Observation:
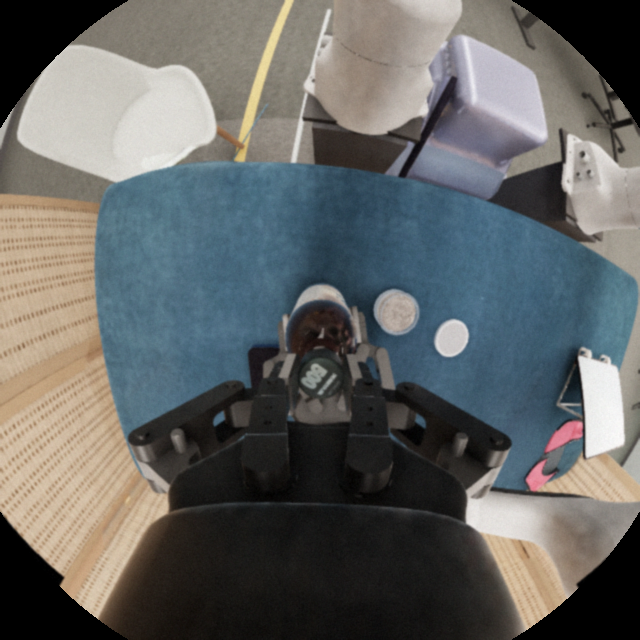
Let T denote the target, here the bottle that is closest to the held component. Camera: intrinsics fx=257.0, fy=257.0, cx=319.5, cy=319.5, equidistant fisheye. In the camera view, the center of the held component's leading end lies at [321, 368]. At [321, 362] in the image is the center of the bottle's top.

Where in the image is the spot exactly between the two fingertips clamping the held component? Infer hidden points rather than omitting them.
[321, 372]
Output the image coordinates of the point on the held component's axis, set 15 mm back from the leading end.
[320, 378]
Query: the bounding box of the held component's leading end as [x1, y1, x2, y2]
[299, 348, 343, 387]
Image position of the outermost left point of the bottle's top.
[303, 362]
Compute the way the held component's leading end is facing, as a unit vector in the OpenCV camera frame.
[0.02, -0.23, 0.97]
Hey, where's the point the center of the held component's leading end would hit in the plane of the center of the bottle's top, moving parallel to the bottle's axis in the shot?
[321, 361]
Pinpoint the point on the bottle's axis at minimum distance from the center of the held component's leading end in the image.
[321, 369]
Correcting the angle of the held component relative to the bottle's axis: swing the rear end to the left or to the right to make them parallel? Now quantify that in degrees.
Right, 0.5°
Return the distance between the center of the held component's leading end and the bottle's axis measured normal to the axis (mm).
0.6 mm
